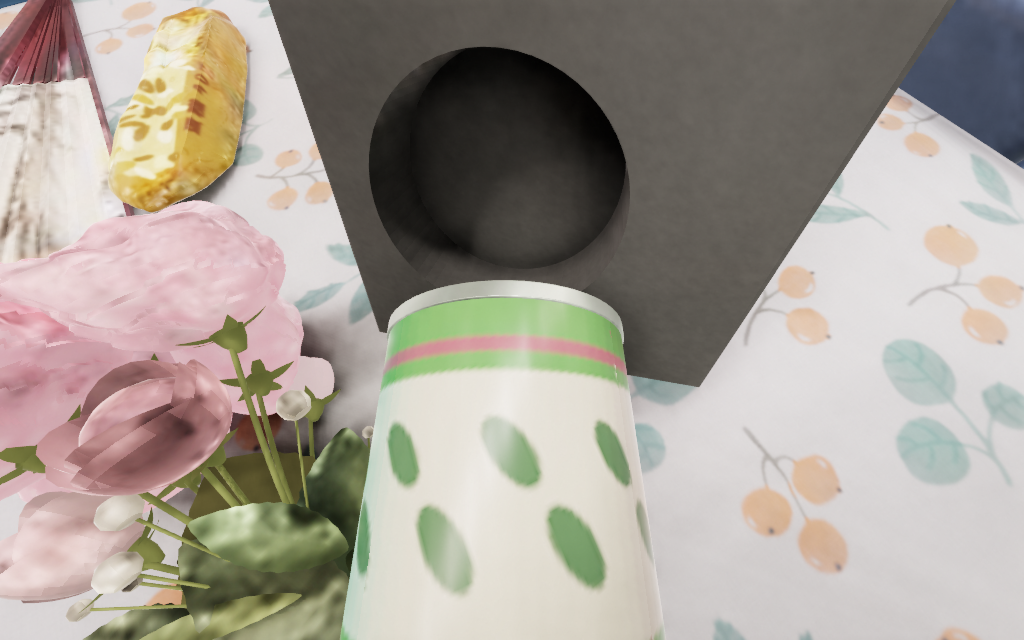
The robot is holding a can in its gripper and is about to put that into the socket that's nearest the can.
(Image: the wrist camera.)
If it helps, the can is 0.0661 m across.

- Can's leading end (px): (505, 338)
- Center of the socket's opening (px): (493, 212)
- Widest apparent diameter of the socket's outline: 278 px
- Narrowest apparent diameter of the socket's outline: 245 px
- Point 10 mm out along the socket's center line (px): (483, 229)
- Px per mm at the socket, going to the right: 3.7
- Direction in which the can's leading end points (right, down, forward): [0.00, -0.91, 0.42]
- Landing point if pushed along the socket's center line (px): (516, 305)
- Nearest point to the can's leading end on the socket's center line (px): (477, 240)
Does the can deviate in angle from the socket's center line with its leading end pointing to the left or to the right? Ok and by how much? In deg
18° left
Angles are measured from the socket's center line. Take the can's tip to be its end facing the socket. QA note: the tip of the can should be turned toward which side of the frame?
Right
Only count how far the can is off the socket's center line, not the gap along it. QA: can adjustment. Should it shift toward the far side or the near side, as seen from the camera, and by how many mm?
Near side, 27.7 mm
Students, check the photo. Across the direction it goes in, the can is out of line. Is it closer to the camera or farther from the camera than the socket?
Farther
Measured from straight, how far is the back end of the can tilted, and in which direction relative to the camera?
18°, away from the camera
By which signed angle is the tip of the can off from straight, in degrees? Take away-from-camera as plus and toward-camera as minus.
-18°
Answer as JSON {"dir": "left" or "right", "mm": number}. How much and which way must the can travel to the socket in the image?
{"dir": "left", "mm": 16.6}
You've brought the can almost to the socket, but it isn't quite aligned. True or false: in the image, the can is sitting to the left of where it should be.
False
